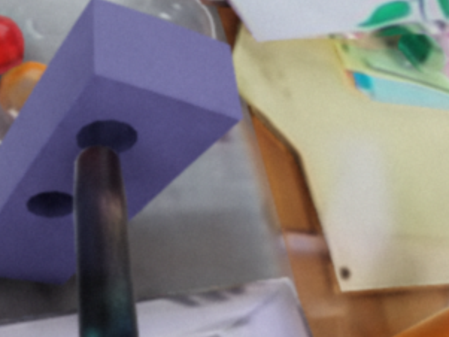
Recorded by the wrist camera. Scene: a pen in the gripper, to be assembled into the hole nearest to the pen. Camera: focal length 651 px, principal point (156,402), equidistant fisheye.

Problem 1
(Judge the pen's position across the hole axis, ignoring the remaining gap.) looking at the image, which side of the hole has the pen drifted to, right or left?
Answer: left
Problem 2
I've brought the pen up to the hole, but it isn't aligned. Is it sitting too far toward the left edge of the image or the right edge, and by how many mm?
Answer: The left edge, 2.2 mm
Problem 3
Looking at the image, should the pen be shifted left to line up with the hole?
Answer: No
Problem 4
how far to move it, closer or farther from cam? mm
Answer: farther, 4.4 mm
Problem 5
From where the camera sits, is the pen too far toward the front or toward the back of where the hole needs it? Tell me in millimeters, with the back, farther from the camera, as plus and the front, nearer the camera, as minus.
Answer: -4.4 mm
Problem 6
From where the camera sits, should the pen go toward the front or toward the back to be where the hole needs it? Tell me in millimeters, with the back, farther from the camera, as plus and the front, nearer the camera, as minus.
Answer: +4.4 mm
